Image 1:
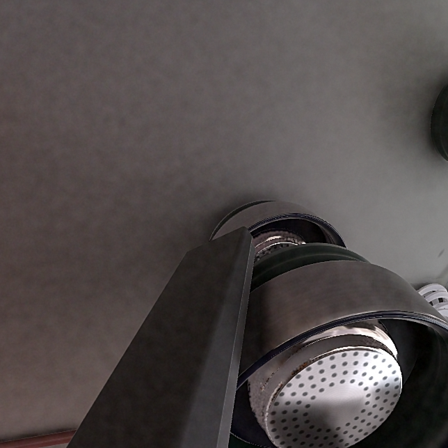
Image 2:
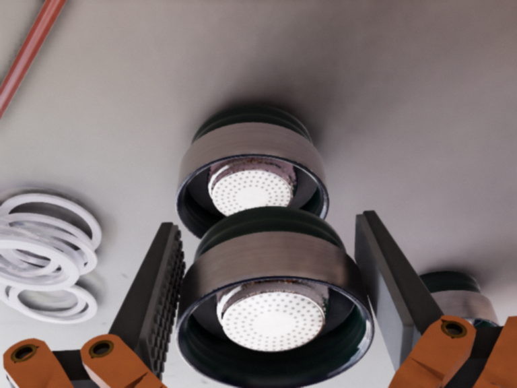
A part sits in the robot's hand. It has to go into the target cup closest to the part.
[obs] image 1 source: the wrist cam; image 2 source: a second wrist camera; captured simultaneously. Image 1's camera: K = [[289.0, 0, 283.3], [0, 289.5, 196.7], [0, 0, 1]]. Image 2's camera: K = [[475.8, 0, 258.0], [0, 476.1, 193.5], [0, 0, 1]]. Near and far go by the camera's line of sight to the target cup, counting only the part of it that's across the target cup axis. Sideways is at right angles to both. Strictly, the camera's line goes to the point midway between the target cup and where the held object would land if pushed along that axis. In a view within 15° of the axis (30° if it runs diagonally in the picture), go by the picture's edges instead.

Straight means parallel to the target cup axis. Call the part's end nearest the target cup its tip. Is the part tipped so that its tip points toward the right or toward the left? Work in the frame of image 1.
Its tip points toward the right.

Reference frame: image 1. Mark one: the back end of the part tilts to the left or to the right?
left

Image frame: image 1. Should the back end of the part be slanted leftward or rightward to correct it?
It should be slanted rightward.

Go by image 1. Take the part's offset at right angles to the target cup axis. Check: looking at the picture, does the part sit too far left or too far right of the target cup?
Too far left

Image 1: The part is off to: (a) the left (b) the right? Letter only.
a

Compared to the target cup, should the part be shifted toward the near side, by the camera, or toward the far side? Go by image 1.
Toward the far side, 6.8 mm.

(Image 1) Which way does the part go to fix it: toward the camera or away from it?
Away from the camera, 6.8 mm.
